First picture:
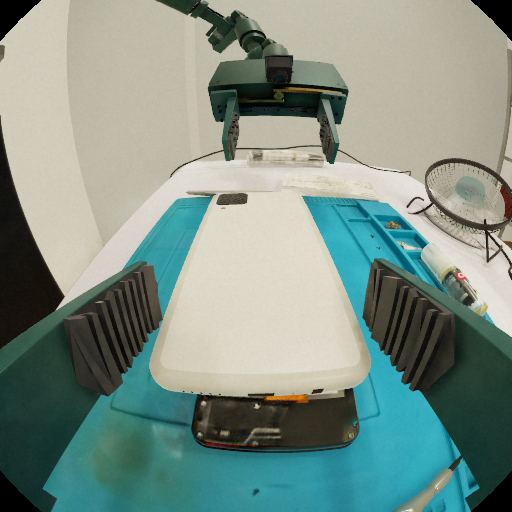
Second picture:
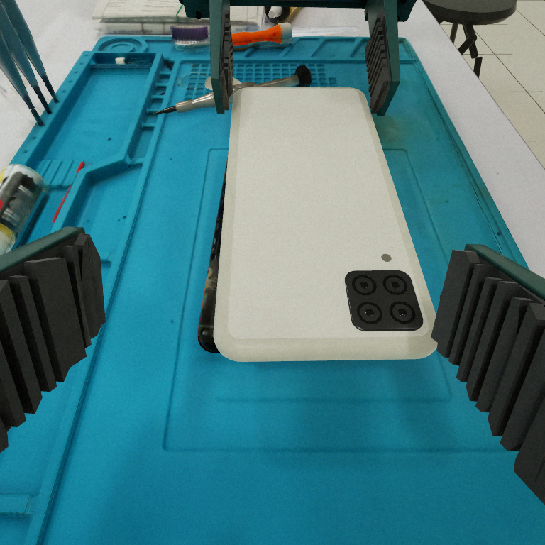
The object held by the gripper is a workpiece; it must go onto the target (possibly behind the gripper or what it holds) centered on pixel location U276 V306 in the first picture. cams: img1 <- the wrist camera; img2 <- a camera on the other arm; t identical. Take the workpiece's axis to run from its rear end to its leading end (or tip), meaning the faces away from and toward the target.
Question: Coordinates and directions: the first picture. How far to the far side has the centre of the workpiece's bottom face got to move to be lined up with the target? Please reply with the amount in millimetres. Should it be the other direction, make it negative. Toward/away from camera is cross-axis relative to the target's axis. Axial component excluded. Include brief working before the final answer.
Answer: The first picture: leading end at (258, 251), target at (276, 306)
The second picture: leading end at (308, 191), target at (282, 211)
Let g be the gap along the axis, d the offset away from the first picture's camera, and s the offset to the right in the first picture
s ≈ -11.6 mm
In the first picture it looks 30.7 mm out along the axis: 0.67 g + 0.74 d + 0.05 s = 30.7
In the second picture it looks 9.7 mm out along the axis: 0.7 g - 0.71 d - 0.01 s = 9.7
Solving: g = 29.5 mm, d = 15.6 mm
So: -15.6
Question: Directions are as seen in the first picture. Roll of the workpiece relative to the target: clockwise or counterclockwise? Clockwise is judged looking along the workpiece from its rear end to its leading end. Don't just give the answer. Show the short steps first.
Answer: Across its leading end, its midline runs from (192, 252) to (323, 251)
Matched to the target, that would run from (193, 250) to (324, 253)
So it's rolled about 3° counterclockwise
So: counterclockwise
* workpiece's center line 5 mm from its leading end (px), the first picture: (258, 244)
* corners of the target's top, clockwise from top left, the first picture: (233, 237), (316, 238), (363, 441), (186, 440)
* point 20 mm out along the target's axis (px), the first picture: (278, 282)
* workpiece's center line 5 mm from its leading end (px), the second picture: (309, 183)
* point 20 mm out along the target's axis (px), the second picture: (284, 184)
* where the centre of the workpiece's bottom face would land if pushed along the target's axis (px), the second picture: (303, 232)
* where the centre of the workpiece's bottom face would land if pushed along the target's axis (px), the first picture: (258, 288)
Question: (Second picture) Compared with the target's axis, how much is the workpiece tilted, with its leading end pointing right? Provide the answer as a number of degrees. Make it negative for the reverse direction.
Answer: 0
